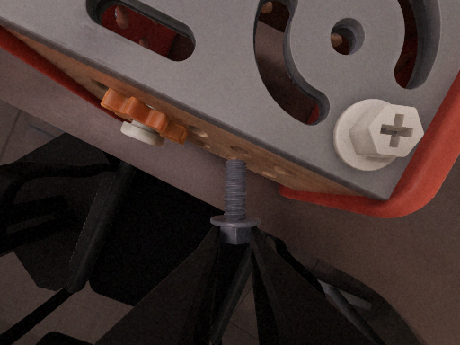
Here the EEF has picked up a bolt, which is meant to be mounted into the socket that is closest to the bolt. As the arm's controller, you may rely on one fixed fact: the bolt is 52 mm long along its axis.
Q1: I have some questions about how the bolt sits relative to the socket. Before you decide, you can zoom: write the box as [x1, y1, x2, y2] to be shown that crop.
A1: [160, 100, 310, 250]
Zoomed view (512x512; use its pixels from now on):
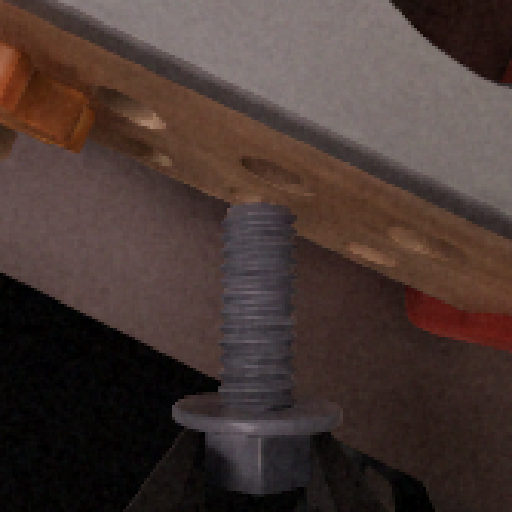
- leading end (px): (261, 209)
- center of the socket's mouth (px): (277, 177)
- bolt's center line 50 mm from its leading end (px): (258, 465)
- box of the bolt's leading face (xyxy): [226, 202, 296, 216]
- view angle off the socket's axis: 75.1°
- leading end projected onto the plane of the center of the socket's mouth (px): (278, 172)
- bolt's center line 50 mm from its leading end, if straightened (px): (158, 441)
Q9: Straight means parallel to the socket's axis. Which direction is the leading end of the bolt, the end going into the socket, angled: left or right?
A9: left
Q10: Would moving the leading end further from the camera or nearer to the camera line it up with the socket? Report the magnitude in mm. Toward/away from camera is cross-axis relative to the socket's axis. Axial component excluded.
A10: Can't tell exactly from this view: somewhere between 1.0 mm further and 12.0 mm further. A closer look or another angle would help.
